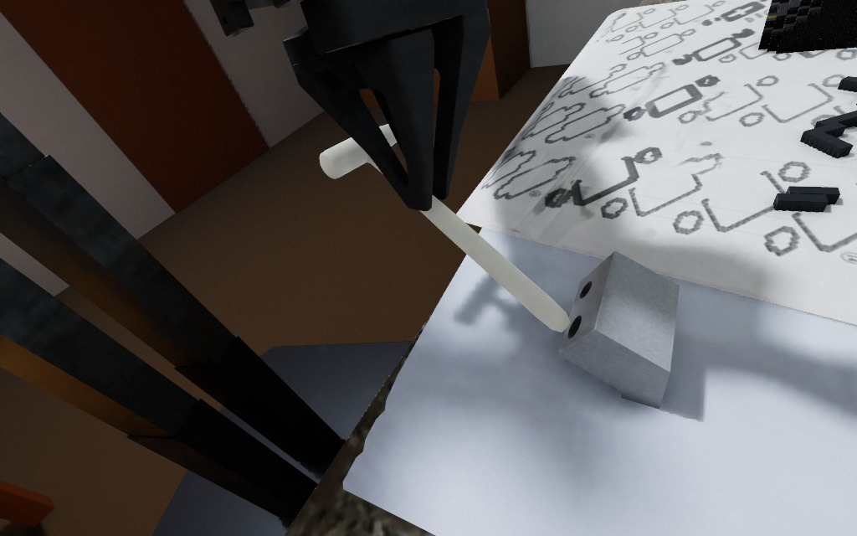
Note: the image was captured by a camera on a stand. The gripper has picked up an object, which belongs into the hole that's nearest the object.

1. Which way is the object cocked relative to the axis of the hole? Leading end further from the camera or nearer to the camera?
nearer

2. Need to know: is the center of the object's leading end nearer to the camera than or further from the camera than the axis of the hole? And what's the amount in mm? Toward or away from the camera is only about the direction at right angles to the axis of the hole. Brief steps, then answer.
Leading end at (565, 327), hole at (574, 326)
Gap along the axis ≈ 3.5 mm
Pushed straight in, it lands at (572, 331)
Its miss has a component of 0.6 px nearer to the camera
Scale that way ≈ 0.72 px/mm
Offset = 0.6 / 0.72 = 0.8 mm
=> nearer, 0.8 mm

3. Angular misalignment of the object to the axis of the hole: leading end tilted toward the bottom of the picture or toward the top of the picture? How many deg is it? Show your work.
Leading end at (565, 327)
50 mm back along its center line: (485, 255)
If it were straight, that would be at (471, 273)
The difference has a component of 22.5 px toward the top of the picture
At about 2.09 px/mm, that's 22.5 / 2.09 = 10.8 mm
Its rear end leans asin(10.8 / 50) = 12° that way, so its leading end points toward the bottom of the picture
=> down, 12°

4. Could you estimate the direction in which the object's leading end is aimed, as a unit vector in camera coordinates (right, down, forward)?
[0.71, 0.67, -0.22]

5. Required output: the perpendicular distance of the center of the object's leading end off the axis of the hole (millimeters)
2.3 mm
